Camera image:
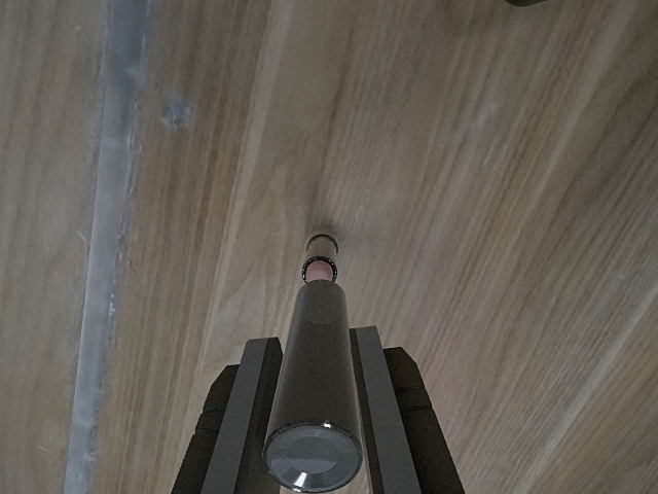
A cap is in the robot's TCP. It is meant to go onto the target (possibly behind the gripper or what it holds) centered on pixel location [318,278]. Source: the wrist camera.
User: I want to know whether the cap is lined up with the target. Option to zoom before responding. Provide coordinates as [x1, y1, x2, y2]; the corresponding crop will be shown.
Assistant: [270, 250, 380, 360]
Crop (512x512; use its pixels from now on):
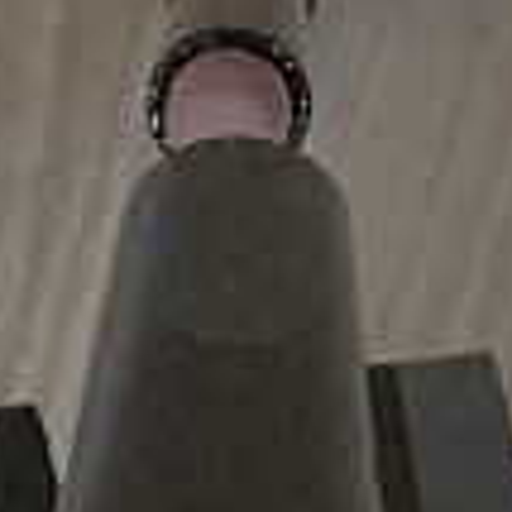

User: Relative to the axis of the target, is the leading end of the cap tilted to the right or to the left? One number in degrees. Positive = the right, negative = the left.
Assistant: -1

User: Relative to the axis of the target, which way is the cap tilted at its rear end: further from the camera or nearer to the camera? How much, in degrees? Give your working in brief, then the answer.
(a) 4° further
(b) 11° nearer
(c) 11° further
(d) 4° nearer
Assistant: If it were straight, the cap would be seen about 25° from end-on
It's seen about 29° from end-on
Its rear end leans 29 - 25 = 4° further from the camera, so its leading end points nearer to the camera
Answer: a

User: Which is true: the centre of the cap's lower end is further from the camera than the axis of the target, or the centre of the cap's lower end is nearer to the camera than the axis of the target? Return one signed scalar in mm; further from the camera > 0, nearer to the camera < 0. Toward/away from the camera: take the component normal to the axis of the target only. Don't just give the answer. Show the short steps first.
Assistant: Leading end at (237, 244), target at (225, 133)
Gap along the axis ≈ 19.4 mm
Pushed straight on, it lands at (244, 152)
Its miss has a component of 17.4 px further from the camera
Scale that way ≈ 10.31 px/mm
Offset = 17.4 / 10.31 = 1.7 mm
Answer: 1.7

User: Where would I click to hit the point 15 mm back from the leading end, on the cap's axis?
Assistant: (231, 356)

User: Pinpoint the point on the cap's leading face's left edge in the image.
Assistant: (117, 234)

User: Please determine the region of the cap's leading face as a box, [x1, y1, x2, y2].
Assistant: [117, 135, 356, 347]

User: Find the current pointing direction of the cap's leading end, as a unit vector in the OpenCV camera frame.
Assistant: [0.00, -0.32, 0.95]

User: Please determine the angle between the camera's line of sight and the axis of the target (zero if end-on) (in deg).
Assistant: 21

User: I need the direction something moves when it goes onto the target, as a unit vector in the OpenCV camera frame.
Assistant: [0.01, -0.25, 0.97]
